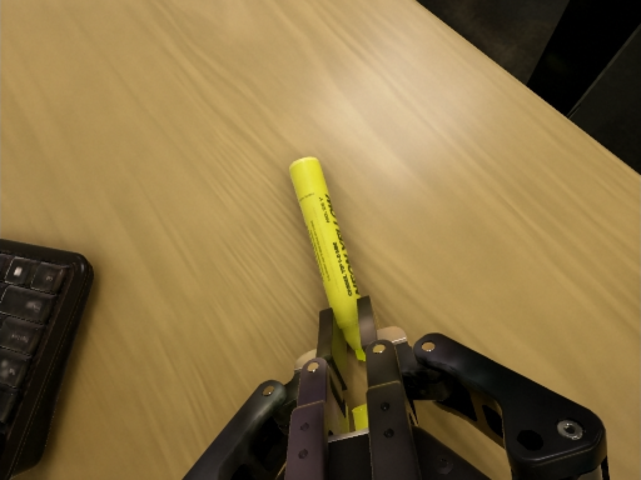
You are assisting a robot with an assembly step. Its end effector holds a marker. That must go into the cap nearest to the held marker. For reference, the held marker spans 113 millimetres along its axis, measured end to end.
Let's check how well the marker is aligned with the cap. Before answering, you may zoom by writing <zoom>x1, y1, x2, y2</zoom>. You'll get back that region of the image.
<zoom>320, 290, 460, 430</zoom>
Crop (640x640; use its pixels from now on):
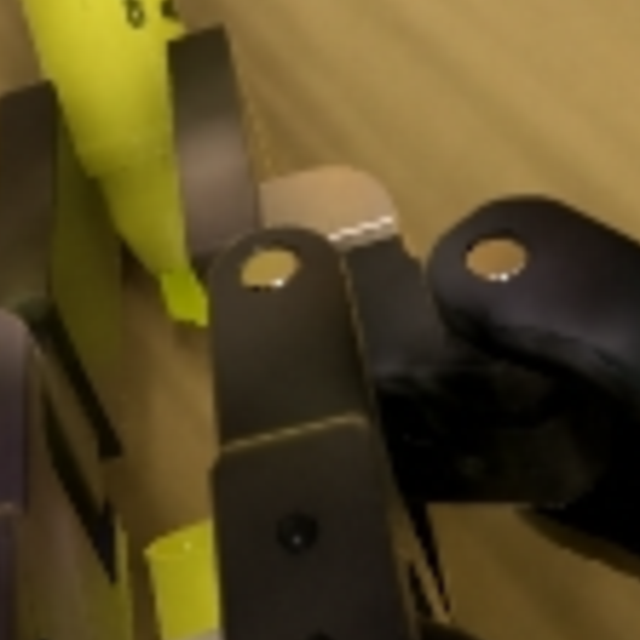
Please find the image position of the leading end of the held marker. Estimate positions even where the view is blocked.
(207, 330)
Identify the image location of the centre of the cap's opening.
(213, 534)
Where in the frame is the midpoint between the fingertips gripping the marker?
(140, 134)
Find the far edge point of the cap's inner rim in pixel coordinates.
(210, 521)
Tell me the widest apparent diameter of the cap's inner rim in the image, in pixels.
122
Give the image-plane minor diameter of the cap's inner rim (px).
26
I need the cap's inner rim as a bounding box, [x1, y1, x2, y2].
[154, 514, 272, 555]
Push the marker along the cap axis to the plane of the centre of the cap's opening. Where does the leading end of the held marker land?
(261, 517)
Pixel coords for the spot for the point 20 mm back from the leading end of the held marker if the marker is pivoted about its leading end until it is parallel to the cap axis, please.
(156, 151)
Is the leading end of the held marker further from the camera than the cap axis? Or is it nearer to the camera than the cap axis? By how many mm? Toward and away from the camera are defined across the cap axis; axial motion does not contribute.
Hard to tell from this view: somewhere between 5.0 mm nearer and 8.0 mm further. I'd look again from closer, or from another side.
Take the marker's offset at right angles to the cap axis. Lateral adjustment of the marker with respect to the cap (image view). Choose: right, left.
Left
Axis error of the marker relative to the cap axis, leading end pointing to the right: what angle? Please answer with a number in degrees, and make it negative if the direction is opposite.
1
